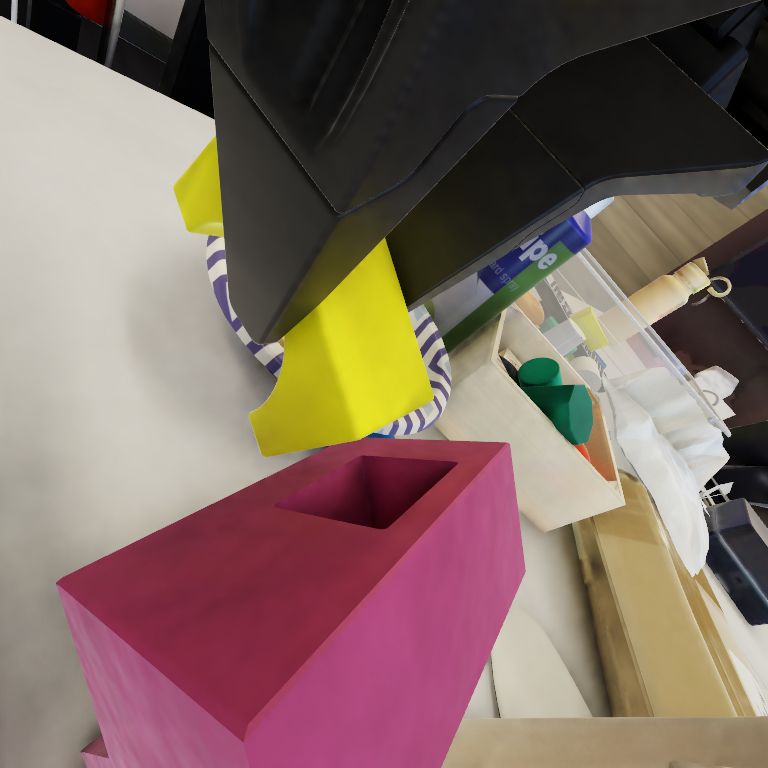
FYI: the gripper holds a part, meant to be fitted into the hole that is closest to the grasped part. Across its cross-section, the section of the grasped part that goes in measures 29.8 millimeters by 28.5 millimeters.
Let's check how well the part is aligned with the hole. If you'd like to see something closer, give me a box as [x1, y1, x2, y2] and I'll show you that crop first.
[200, 230, 580, 610]
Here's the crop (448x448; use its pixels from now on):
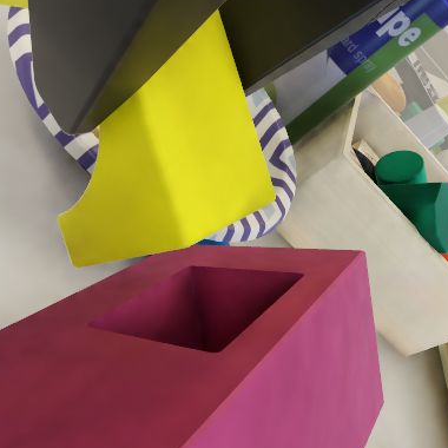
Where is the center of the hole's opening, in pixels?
[200, 298]
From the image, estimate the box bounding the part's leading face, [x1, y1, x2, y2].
[71, 200, 279, 270]
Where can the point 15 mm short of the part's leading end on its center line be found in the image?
[155, 157]
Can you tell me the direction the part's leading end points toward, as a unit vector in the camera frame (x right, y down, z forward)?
[0.30, 0.95, 0.03]
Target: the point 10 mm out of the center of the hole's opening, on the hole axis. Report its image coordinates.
[191, 248]
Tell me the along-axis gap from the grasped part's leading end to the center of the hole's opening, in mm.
12.8
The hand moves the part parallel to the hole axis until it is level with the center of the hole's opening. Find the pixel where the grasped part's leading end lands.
[191, 298]
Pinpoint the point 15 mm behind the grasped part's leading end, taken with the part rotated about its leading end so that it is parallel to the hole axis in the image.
[165, 155]
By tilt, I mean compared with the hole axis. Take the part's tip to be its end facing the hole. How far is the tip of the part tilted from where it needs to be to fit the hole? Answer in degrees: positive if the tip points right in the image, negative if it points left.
+8°
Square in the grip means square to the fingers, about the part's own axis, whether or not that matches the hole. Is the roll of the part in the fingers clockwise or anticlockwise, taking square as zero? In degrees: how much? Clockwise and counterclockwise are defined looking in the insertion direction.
1 degree anticlockwise
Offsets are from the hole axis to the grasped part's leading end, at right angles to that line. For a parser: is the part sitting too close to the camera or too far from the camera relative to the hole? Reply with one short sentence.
It is too far from the camera.
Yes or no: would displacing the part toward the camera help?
Yes
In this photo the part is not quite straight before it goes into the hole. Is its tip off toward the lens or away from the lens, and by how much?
Toward the lens, 6°
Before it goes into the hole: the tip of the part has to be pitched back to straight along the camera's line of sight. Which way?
Away from the lens
